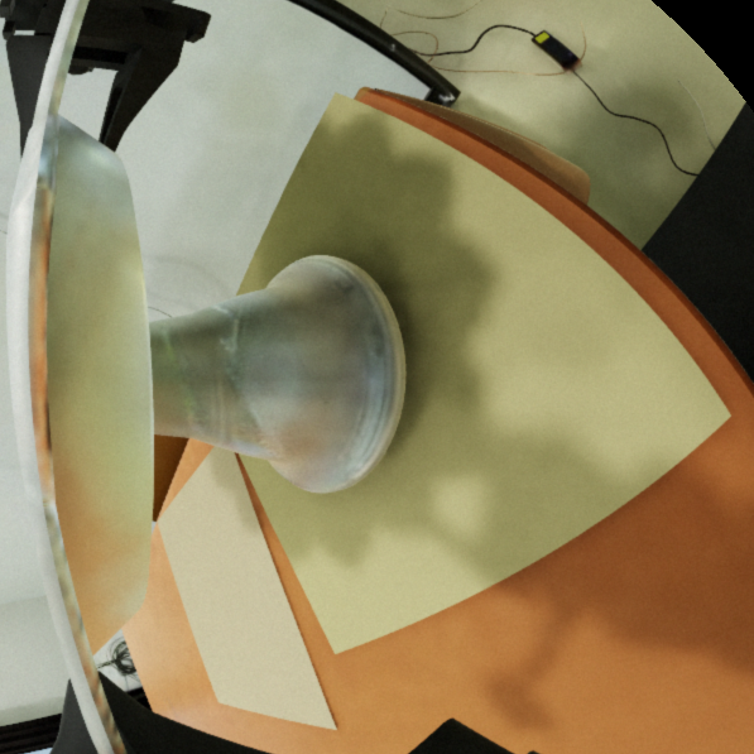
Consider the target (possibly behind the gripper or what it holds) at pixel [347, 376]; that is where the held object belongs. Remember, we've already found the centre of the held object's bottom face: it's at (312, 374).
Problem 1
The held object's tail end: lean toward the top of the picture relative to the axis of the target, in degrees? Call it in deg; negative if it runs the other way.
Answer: 0
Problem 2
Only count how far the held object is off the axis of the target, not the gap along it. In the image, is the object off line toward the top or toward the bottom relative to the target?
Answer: Toward the top
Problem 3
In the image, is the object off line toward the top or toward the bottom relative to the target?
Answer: Toward the top
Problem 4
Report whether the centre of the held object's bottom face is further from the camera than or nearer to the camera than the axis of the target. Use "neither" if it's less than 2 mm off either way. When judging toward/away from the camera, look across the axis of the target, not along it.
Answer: Further
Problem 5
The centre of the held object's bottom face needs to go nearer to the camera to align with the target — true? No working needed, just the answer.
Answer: Yes
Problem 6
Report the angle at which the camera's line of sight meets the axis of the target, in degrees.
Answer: 45°
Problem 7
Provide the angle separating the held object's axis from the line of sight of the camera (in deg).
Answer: 50°
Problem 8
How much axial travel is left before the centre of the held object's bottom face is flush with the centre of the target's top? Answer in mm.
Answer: 11.7 mm
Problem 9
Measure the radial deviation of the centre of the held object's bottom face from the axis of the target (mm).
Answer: 17.6 mm
